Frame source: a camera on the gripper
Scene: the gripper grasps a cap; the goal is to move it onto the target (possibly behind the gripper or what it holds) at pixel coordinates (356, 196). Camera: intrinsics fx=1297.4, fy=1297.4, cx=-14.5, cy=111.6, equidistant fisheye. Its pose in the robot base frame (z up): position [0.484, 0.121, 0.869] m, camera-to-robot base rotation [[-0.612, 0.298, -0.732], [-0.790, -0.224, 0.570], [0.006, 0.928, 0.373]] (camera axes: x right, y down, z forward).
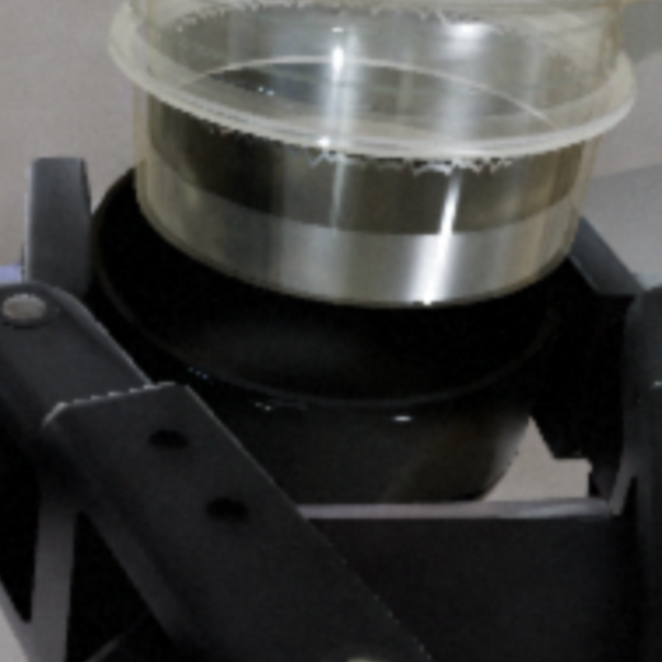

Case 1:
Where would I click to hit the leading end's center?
(328, 247)

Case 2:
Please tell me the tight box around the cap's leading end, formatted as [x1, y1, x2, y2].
[85, 126, 563, 409]

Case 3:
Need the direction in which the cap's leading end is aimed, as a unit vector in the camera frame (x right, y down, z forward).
[0.00, -0.88, -0.48]

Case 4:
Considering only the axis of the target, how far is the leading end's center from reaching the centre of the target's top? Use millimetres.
6.7 mm

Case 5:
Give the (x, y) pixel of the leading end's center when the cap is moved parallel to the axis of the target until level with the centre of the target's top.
(334, 192)

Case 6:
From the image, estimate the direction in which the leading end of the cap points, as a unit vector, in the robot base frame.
[0.09, -0.08, -0.99]

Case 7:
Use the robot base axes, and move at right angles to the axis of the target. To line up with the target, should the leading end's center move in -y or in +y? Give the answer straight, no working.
-y

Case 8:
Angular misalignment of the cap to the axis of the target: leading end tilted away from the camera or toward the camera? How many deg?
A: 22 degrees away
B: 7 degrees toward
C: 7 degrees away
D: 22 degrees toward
B

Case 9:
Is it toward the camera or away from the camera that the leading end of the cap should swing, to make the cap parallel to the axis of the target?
away

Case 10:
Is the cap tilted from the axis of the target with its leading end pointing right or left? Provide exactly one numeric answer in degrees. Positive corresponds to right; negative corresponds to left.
+2

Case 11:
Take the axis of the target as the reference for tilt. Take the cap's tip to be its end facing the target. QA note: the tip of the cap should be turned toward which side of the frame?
Left

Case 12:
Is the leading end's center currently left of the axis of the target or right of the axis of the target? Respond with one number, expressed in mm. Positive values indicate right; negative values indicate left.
-2.5

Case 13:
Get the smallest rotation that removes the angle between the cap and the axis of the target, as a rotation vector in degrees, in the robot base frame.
[5, 5, 0]

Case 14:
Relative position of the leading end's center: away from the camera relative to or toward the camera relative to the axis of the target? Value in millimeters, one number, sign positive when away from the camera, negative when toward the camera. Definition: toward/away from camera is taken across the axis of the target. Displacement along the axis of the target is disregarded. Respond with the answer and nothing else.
+0.2

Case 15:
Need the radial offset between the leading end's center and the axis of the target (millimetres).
2.5
